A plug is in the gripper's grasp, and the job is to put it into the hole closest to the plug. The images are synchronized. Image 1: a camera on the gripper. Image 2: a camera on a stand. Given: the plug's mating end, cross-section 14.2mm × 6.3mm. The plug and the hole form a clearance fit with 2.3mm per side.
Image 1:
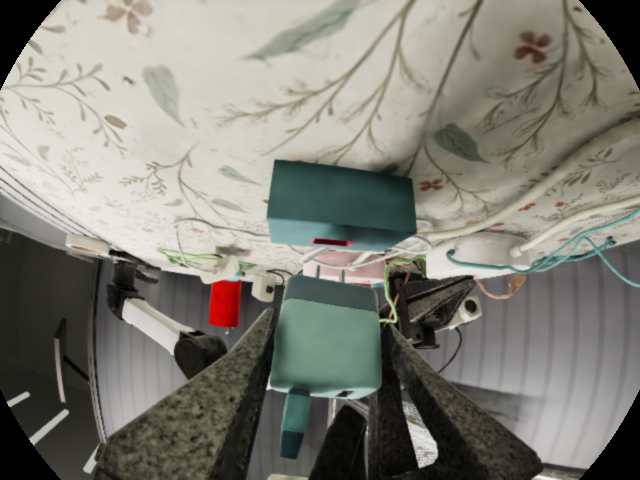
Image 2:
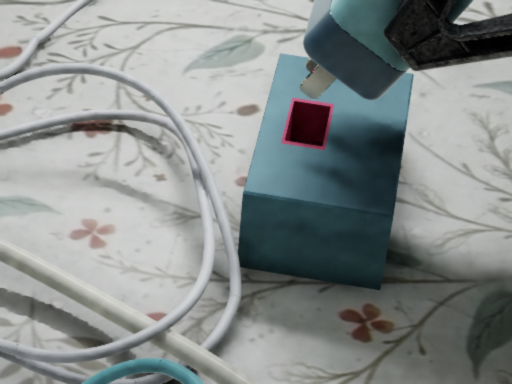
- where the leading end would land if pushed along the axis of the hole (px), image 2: (304, 122)
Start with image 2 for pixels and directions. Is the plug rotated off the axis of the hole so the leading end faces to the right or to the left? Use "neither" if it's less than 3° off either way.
left
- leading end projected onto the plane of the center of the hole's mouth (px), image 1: (330, 243)
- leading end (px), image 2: (308, 83)
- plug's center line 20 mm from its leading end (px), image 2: (353, 36)
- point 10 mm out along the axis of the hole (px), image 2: (311, 96)
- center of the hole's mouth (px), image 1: (331, 242)
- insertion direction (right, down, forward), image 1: [0.05, -0.97, 0.26]
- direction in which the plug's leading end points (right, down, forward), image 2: [-0.59, 0.61, 0.52]
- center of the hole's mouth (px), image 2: (308, 123)
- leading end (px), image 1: (329, 269)
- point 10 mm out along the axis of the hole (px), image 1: (331, 261)
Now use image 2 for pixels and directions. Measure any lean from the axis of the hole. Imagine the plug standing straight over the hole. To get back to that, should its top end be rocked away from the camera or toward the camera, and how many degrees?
Toward the camera, 5 degrees.
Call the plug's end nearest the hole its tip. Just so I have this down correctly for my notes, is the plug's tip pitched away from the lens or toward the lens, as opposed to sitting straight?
Toward
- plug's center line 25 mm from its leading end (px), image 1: (327, 311)
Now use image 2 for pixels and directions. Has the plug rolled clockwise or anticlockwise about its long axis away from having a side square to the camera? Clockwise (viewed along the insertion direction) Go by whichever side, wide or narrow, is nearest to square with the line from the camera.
anticlockwise
